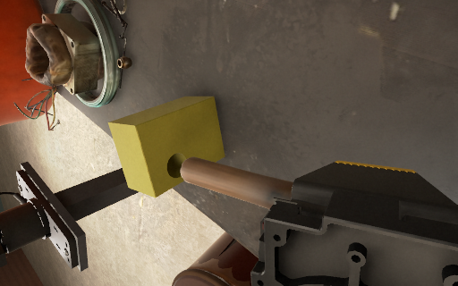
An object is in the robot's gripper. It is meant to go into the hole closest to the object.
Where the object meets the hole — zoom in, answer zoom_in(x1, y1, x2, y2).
zoom_in(130, 70, 280, 220)
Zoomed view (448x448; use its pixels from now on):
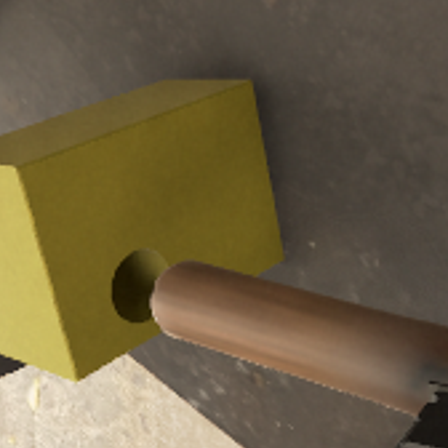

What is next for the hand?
Tilt the object's rear end 2° up in the image and 5° closer to the camera, pivoting on its leading end. Shift the object 5.5 mm farther from the camera. Then slide it straight in.
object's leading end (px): x=172, y=294
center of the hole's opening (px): x=141, y=286
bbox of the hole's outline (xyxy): [111, 248, 170, 323]
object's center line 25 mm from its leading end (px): x=238, y=314
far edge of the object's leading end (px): x=193, y=299
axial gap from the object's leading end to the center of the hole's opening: 20.0 mm
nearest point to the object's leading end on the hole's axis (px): x=186, y=296
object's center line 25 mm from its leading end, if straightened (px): x=234, y=309
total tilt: 5°
